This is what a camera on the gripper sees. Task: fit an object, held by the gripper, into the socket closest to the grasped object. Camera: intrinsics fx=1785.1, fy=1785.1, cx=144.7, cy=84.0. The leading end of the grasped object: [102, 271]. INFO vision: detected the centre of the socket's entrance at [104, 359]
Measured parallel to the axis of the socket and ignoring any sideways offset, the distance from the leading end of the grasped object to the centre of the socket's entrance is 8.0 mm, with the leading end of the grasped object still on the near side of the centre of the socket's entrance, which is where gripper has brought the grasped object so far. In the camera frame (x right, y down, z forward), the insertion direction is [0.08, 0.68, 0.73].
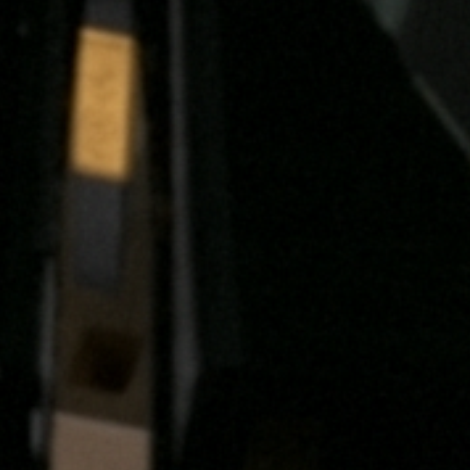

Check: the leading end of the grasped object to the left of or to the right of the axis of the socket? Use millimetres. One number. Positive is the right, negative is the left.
1.2
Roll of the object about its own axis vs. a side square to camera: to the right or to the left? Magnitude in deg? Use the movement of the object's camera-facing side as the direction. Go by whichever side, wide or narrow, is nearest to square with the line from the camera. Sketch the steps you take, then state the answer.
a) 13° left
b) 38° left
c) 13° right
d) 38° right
Across its leading end, its midline runs from [76, 265] to [128, 277]
Square to the camera, that would run from [75, 269] to [129, 272]
So it's rolled about 13° to the left
=> a
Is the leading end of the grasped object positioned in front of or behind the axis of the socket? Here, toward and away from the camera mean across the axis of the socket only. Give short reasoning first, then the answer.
Leading end at [102, 271], socket at [104, 359]
Gap along the axis ≈ 8.0 mm
Pushed straight in, it lands at [109, 317]
Its miss has a component of 40.5 px away from the viewer
Scale that way ≈ 7.98 px/mm
Offset = 40.5 / 7.98 = 5.1 mm
=> behind
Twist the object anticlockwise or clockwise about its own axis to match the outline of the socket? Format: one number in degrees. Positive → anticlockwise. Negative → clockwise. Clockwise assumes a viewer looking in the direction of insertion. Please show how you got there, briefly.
Across its leading end, its midline runs from [76, 265] to [128, 277]
Matched to the socket, that would run from [76, 264] to [128, 277]
So it's rolled about 2° anticlockwise
=> -2
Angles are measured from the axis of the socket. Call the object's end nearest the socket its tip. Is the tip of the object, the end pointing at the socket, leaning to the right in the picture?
No
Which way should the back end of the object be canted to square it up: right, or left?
It should be canted left.
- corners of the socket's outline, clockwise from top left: [84, 323], [146, 335], [125, 396], [62, 384]
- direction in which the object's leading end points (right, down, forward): [-0.05, 0.70, 0.71]
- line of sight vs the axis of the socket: 35°
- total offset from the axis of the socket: 5.2 mm
